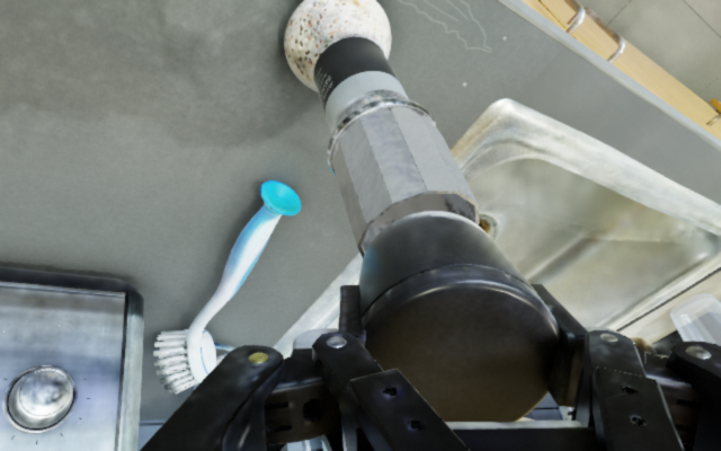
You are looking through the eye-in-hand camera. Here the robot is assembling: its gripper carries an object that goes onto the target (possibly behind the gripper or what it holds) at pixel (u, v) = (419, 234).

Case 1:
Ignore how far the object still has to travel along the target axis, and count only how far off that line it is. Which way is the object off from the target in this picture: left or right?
left
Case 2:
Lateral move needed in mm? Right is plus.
2 mm
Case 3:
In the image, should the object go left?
No
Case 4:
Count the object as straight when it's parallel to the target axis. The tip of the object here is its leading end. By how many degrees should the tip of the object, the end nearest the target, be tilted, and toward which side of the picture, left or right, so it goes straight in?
3.7° to the left
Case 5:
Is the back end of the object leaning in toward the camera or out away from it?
toward
